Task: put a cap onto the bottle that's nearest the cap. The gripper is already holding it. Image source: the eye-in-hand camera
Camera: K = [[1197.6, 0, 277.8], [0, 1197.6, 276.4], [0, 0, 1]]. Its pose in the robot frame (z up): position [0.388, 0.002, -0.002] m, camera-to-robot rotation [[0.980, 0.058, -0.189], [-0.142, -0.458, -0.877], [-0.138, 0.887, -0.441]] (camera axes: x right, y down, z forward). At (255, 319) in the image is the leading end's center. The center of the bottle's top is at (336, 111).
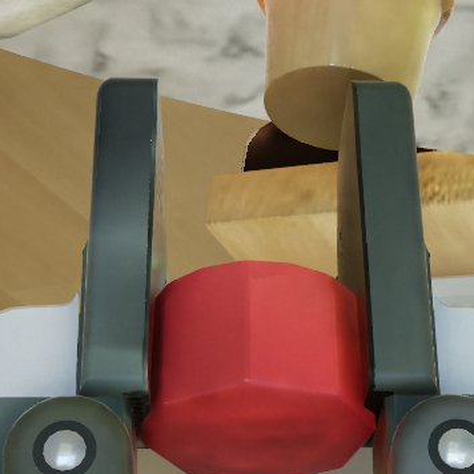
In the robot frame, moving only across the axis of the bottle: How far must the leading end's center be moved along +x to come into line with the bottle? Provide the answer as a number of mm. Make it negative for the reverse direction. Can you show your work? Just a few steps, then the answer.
Move right ≈ 5.6 mm, along [0.98, -0.20, 0.00]
Move to the far side ≈ 1.3 mm, along [-0.20, -0.98, 0.00]
x: 5.6 × 0.98 + 1.3 × -0.2 = 5.2 mm
=> 5.2
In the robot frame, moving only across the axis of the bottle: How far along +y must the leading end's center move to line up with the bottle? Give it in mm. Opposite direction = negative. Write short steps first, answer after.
Move right ≈ 5.6 mm, along [0.98, -0.20, 0.00]
Move to the far side ≈ 1.3 mm, along [-0.20, -0.98, 0.00]
y: 5.6 × -0.2 + 1.3 × -0.98 = -2.4 mm
=> -2.4
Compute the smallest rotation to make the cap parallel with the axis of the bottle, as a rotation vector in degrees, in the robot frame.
[6, -10, 0]
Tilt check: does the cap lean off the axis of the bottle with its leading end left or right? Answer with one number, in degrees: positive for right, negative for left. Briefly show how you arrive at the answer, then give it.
Leading end at (255, 319)
10 mm back along its center line: (257, 400)
If it were straight, that would be at (242, 404)
The difference has a component of 14.2 px right
At about 9.41 px/mm, that's 14.2 / 9.41 = 1.5 mm
Its back end leans asin(1.5 / 10) = 9° that way, so its leading end points left
=> -9
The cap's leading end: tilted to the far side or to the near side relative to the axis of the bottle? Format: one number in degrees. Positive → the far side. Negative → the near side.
8
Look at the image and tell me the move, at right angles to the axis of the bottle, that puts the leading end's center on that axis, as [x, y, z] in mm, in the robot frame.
[5.2, -2.4, 0.0]
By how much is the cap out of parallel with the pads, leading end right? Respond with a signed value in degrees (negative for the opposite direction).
0
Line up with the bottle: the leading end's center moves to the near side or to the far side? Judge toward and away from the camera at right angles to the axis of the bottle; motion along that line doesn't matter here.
Far side
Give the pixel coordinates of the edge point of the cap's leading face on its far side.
(251, 372)
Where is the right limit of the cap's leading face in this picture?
(362, 322)
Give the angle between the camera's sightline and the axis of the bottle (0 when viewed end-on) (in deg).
56 deg
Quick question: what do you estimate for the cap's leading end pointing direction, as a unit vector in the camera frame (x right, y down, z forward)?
[-0.02, -0.83, 0.56]
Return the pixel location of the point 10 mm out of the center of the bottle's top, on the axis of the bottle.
(326, 180)
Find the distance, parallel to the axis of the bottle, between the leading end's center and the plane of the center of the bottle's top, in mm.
29.8 mm
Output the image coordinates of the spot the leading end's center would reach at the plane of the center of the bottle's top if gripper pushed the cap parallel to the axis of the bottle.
(291, 98)
